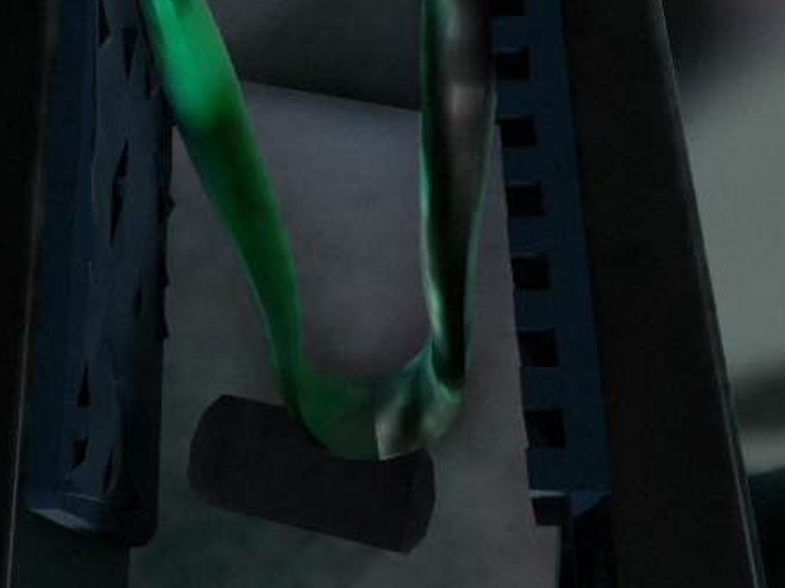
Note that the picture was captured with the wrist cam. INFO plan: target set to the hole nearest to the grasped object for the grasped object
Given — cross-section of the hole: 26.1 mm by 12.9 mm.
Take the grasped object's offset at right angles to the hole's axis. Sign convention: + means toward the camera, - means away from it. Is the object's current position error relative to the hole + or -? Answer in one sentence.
The error is -.

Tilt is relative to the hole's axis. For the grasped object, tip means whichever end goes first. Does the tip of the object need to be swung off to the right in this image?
No.

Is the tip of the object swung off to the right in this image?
Yes.

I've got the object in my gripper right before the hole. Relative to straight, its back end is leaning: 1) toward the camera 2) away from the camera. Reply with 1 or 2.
1

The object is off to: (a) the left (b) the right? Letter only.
b

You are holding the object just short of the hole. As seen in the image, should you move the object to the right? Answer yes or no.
No

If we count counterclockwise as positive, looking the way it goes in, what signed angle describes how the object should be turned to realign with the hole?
-17°

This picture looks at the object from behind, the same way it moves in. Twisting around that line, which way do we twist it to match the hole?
Clockwise.
